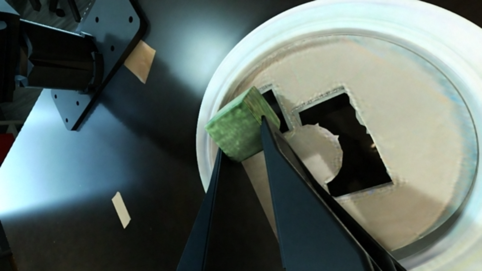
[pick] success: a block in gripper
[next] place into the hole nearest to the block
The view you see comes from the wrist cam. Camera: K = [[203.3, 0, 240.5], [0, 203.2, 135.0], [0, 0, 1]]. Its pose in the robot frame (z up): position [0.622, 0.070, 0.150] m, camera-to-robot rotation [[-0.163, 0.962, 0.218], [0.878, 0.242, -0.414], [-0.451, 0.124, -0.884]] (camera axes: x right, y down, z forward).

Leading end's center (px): (250, 115)
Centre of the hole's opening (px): (259, 118)
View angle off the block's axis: 25 degrees
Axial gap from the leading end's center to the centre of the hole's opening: 9.2 mm
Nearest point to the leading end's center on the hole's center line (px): (253, 119)
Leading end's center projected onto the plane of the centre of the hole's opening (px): (255, 114)
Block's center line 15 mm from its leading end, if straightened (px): (239, 116)
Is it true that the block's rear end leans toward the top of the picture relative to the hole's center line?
No
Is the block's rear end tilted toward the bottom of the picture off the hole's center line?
Yes
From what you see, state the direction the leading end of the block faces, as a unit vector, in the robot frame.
[-0.29, -0.24, -0.92]
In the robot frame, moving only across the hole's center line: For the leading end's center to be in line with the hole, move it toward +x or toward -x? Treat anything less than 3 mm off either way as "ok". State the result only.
ok
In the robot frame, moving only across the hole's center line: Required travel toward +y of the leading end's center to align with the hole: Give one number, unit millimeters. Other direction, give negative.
3.1
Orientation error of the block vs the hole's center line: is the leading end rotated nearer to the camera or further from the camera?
Further
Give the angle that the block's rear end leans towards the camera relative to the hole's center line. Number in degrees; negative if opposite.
9
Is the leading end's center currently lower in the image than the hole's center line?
No
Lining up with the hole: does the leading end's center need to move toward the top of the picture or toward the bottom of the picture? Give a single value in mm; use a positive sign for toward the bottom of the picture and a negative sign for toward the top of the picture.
2.7
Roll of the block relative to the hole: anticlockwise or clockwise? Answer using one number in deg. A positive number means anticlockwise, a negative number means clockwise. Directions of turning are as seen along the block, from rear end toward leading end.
4
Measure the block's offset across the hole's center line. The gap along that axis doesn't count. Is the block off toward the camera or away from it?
away
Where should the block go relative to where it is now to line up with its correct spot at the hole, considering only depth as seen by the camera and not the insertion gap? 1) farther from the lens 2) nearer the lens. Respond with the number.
2
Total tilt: 22 degrees
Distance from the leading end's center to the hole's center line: 3.6 mm
